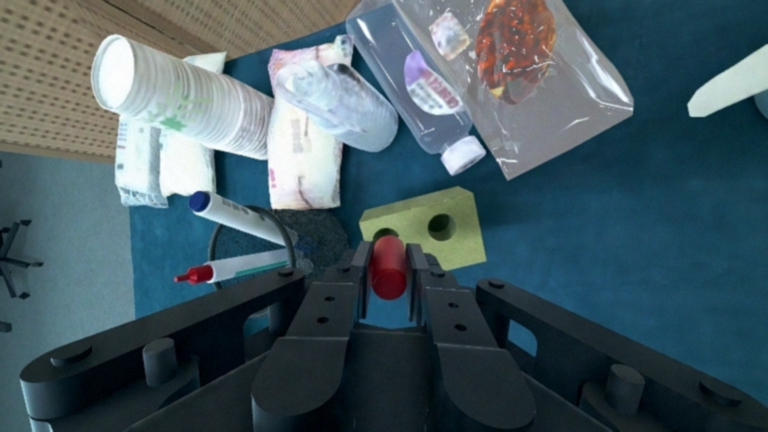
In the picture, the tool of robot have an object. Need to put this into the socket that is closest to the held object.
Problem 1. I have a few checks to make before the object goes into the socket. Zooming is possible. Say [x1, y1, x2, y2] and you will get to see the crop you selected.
[330, 180, 450, 300]
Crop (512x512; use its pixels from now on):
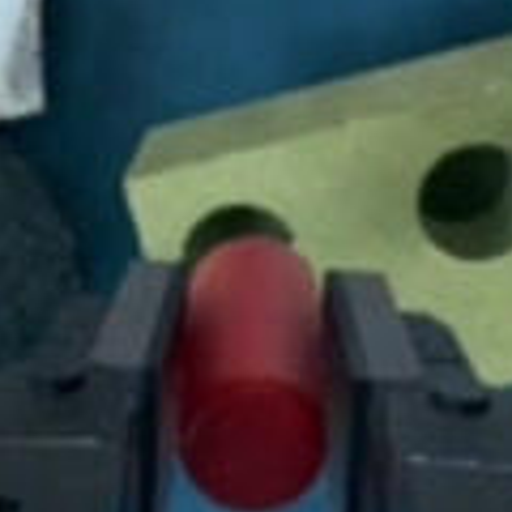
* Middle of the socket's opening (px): (240, 262)
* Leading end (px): (254, 300)
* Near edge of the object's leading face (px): (256, 235)
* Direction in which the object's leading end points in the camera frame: [0.02, -0.20, 0.98]
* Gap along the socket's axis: 27 mm
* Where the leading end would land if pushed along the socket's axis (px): (255, 240)
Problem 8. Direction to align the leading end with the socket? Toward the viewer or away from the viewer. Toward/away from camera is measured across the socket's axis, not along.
Away
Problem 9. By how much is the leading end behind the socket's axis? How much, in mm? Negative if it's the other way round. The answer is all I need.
-4
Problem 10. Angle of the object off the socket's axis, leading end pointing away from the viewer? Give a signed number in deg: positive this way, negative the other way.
0
